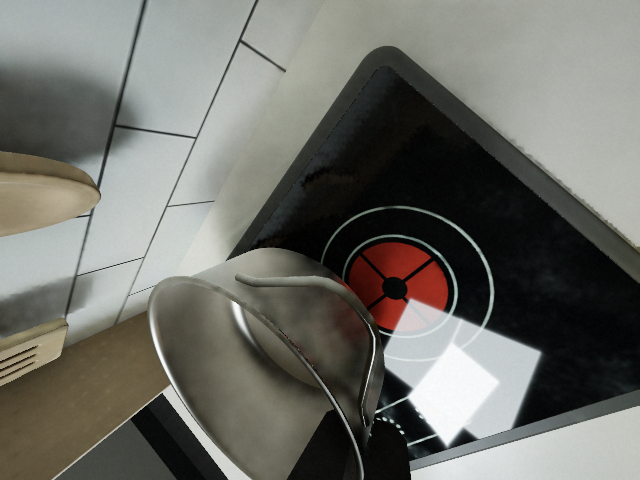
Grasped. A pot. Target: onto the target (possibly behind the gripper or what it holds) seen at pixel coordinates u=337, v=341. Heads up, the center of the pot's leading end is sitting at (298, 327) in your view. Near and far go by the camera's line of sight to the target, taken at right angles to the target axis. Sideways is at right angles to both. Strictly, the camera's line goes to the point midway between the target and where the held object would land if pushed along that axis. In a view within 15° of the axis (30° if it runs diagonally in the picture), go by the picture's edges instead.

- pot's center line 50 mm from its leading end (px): (236, 397)
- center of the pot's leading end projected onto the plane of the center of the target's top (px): (311, 312)

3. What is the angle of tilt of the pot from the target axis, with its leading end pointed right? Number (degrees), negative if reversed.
1

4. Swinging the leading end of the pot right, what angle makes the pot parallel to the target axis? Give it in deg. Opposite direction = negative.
-1
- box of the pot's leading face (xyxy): [237, 250, 380, 395]
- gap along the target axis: 18 mm
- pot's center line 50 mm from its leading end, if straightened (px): (242, 391)

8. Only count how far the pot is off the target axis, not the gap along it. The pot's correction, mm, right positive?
25 mm

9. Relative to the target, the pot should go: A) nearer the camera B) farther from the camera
B

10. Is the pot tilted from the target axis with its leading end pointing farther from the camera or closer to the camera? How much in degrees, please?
closer, 8°

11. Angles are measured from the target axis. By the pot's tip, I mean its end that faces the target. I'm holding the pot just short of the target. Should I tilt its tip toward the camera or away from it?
Away from the camera.
